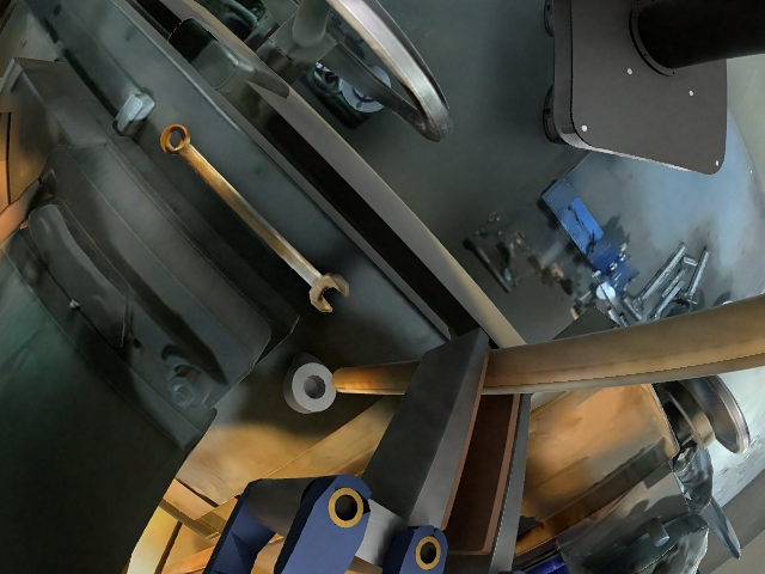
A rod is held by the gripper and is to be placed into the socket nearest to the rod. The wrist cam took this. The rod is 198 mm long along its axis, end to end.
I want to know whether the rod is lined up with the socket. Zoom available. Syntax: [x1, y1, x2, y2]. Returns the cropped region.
[270, 320, 400, 450]
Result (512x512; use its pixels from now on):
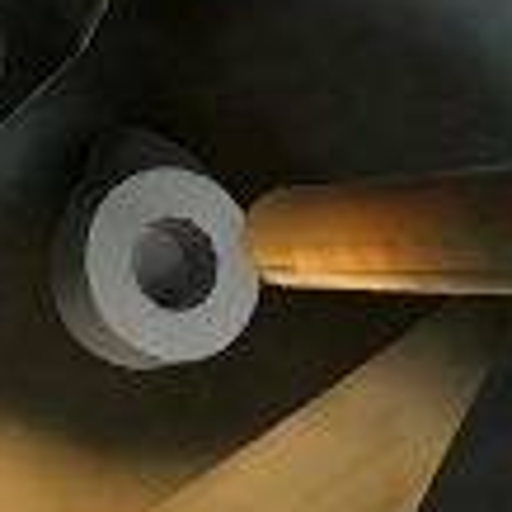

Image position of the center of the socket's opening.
(175, 263)

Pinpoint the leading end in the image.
(285, 237)

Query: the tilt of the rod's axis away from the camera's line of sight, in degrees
24

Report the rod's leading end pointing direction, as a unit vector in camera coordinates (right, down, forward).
[-0.50, 0.23, 0.83]

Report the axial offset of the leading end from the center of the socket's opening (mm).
33.2

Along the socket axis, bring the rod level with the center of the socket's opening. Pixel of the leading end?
(175, 267)

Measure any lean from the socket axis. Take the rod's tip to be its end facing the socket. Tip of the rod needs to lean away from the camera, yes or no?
No

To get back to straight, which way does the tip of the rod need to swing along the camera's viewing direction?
Toward the camera

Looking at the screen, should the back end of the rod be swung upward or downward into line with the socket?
upward

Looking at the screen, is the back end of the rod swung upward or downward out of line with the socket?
downward
